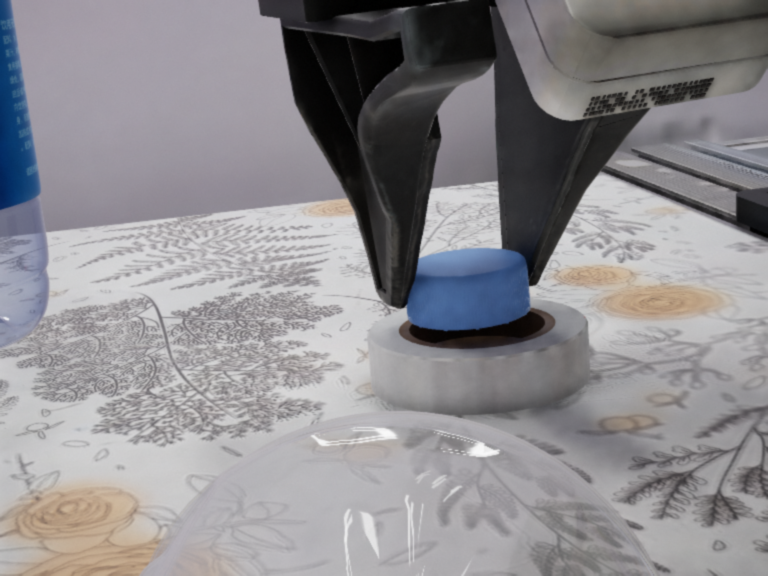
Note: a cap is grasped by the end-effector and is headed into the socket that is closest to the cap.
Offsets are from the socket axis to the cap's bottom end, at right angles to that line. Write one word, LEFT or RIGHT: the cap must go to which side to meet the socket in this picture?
RIGHT
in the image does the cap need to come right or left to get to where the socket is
right
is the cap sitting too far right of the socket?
no
